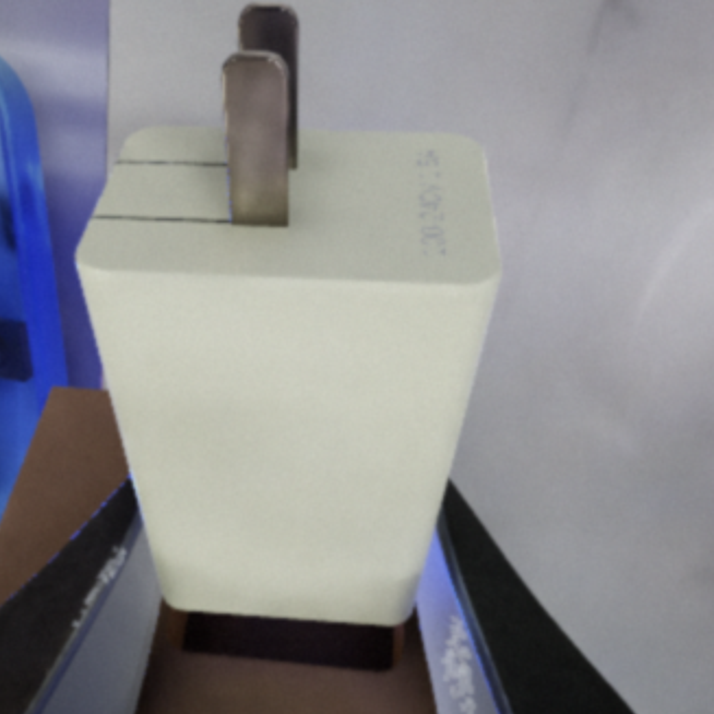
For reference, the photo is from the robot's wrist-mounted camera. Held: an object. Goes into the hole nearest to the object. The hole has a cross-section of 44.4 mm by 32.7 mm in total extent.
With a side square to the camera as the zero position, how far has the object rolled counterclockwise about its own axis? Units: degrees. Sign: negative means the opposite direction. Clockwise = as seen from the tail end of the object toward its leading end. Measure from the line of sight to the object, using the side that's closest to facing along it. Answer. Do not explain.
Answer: -4.4
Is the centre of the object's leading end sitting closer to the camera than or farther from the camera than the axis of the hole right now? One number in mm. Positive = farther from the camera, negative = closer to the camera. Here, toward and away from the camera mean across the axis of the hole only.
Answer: 2
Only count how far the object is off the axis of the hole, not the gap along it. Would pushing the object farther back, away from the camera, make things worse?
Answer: Yes
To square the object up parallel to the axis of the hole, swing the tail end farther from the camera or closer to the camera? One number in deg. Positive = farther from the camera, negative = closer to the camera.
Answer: -4.6
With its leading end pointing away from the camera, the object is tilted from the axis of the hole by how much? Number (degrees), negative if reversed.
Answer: -4.6
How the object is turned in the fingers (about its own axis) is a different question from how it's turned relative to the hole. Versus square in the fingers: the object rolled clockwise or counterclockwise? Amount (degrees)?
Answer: clockwise, 0.9 deg
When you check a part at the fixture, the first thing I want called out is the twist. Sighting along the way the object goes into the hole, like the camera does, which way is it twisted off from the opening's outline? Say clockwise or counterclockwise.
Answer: counterclockwise
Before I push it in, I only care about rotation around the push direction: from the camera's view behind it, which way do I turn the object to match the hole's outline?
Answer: Clockwise
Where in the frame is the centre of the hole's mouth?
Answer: (289, 583)
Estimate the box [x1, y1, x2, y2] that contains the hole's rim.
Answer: [161, 505, 406, 674]
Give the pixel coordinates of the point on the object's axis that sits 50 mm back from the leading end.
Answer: (292, 313)
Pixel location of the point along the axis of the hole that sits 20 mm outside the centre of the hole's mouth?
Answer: (289, 528)
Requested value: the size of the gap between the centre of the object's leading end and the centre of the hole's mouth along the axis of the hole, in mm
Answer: 12 mm
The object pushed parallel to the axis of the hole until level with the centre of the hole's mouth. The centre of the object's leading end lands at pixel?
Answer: (291, 574)
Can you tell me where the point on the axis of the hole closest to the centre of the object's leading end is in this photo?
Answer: (289, 552)
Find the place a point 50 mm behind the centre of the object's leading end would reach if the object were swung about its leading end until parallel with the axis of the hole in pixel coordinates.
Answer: (290, 333)
